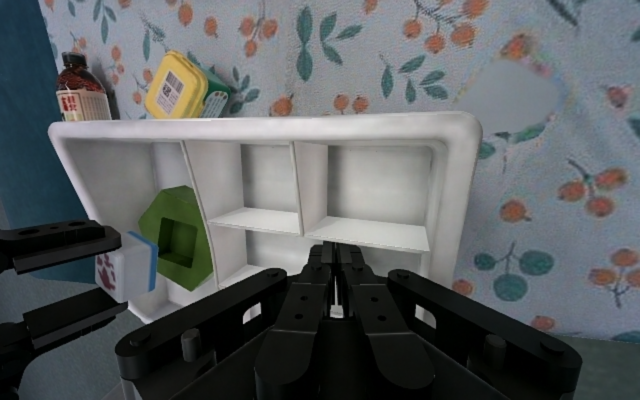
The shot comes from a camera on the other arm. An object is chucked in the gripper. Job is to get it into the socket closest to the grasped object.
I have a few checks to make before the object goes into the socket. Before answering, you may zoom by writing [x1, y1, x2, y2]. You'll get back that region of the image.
[70, 180, 220, 330]
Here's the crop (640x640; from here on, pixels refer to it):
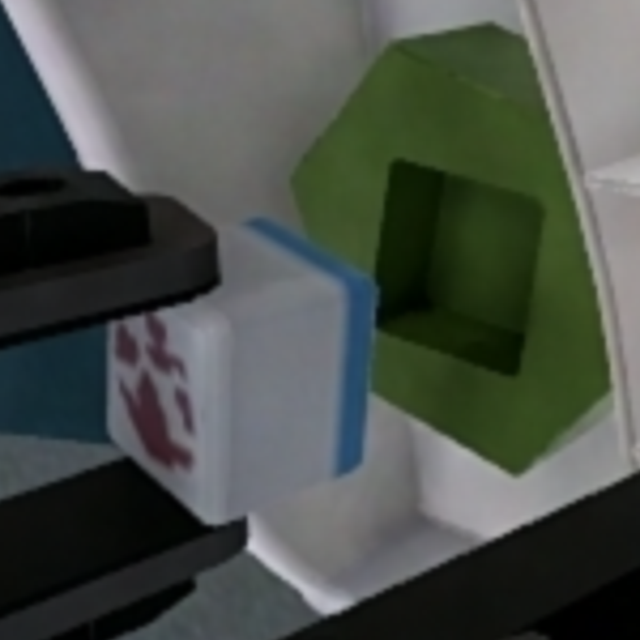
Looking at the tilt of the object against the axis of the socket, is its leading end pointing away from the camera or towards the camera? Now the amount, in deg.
10° towards
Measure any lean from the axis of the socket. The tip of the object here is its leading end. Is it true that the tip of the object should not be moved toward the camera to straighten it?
Yes
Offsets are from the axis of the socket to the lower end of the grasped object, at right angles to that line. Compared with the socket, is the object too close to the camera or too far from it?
Too close
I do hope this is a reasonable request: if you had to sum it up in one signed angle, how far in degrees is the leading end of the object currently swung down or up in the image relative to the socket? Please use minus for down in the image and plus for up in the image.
-7°
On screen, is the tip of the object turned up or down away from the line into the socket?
down
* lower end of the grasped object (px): [317, 337]
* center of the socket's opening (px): [451, 267]
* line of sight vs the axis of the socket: 53°
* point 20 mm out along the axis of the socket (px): [335, 315]
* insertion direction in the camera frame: [0.35, -0.20, 0.92]
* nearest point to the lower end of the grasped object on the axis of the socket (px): [300, 329]
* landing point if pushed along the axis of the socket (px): [467, 273]
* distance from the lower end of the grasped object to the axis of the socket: 3.2 mm
